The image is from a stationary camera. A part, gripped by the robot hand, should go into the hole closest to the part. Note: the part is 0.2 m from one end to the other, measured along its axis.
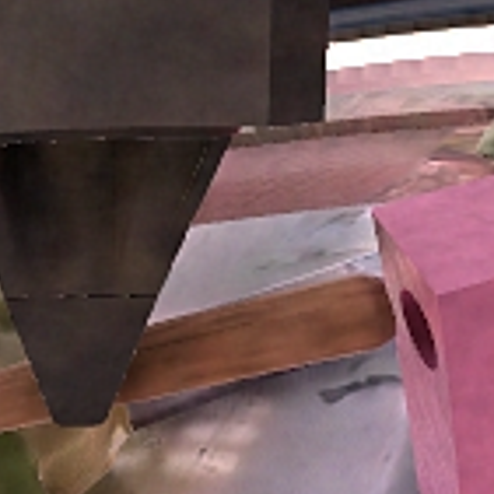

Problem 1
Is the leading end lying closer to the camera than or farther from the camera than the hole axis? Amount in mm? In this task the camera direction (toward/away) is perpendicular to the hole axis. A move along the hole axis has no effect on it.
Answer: Hard to tell from this view: somewhere between 4 mm farther and 19 mm farther. I'd look again from closer, or from another side.
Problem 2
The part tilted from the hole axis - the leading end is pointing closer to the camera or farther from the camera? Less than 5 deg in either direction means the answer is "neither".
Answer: neither
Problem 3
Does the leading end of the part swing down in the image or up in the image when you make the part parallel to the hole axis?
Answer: Up
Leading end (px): (389, 306)
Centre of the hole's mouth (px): (418, 328)
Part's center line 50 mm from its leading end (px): (165, 357)
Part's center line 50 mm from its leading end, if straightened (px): (171, 374)
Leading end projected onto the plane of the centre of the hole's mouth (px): (399, 302)
